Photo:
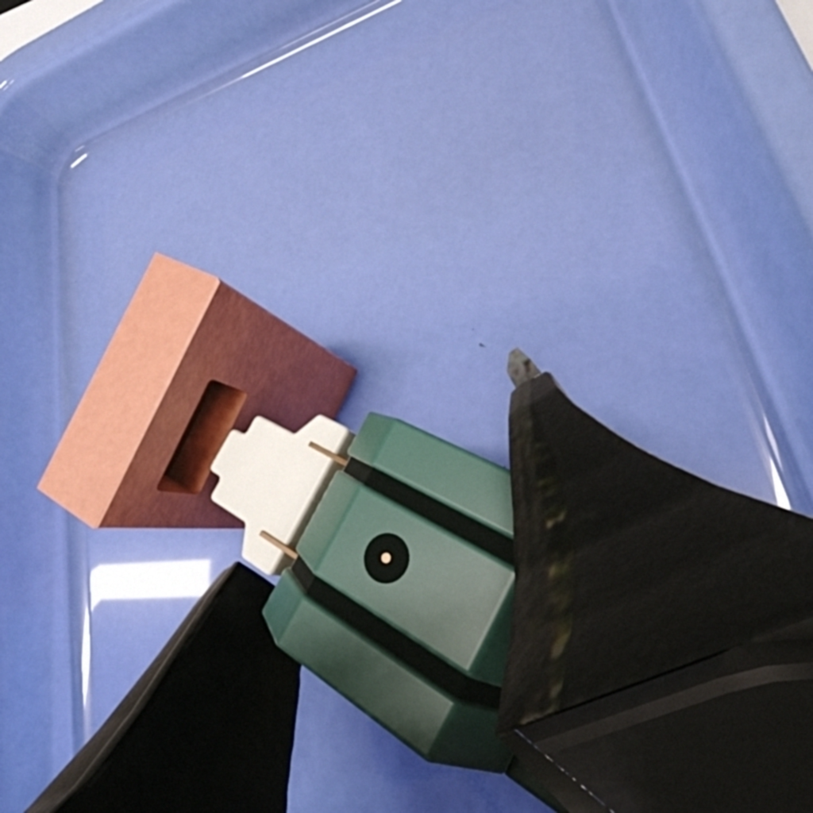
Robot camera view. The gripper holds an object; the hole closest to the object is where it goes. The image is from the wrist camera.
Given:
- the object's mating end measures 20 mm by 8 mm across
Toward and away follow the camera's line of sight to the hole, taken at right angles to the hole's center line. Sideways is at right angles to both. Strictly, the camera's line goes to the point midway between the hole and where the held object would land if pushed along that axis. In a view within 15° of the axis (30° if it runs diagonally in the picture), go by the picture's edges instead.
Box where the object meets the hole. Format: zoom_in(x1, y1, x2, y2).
zoom_in(0, 200, 500, 700)
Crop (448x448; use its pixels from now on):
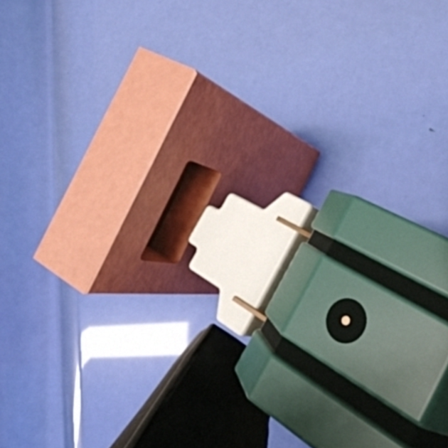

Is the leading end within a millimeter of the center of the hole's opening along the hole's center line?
No

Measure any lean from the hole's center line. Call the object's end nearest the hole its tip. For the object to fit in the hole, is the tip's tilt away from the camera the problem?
Yes

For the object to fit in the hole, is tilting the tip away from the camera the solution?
No
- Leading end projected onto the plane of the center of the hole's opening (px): [189, 216]

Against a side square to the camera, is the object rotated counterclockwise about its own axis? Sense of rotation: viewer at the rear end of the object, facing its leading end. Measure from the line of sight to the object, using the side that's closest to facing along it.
Yes
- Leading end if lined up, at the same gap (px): [201, 224]
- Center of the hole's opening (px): [182, 214]
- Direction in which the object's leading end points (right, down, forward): [-0.82, -0.36, 0.45]

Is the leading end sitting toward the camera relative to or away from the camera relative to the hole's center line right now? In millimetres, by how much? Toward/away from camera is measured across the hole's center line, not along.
Away, 2.5 mm

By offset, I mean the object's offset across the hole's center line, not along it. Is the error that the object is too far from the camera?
Yes
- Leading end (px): [207, 226]

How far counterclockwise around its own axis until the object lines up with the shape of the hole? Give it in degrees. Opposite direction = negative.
5.1

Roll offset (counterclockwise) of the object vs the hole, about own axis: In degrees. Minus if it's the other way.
-5.1
